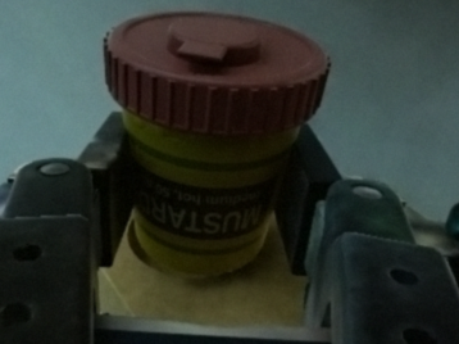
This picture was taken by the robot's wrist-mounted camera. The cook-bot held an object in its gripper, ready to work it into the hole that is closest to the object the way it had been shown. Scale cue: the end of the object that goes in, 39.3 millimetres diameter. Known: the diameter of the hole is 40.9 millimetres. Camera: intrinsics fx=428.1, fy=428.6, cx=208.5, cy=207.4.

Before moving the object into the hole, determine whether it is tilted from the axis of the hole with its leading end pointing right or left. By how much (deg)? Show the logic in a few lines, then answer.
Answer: Leading end at (200, 229)
50 mm back along its center line: (216, 60)
If it were straight, that would be at (212, 56)
The difference has a component of 4.7 px right
At about 4.44 px/mm, that's 4.7 / 4.44 = 1.1 mm
Its back end leans asin(1.1 / 50) = 1° that way, so its leading end points left
Answer: 1 degree left

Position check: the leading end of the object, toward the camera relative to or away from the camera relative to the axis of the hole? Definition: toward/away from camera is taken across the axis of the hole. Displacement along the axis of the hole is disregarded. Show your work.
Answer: Leading end at (200, 229), hole at (193, 232)
Gap along the axis ≈ 6.3 mm
Pushed straight in, it lands at (199, 245)
Its miss has a component of 13.2 px toward the camera
Scale that way ≈ 2.06 px/mm
Offset = 13.2 / 2.06 = 6.4 mm
Answer: toward

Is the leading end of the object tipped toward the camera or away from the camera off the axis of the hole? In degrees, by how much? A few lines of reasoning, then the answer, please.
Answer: Leading end at (200, 229)
50 mm back along its center line: (216, 60)
If it were straight, that would be at (212, 56)
The difference has a component of 3.5 px toward the camera
At about 1.29 px/mm, that's 3.5 / 1.29 = 2.7 mm
Its back end leans asin(2.7 / 50) = 3° that way, so its leading end points away from the camera
Answer: 3 degrees away
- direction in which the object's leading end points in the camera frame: [-0.09, 0.78, 0.62]
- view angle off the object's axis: 49 degrees
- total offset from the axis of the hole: 6.8 mm
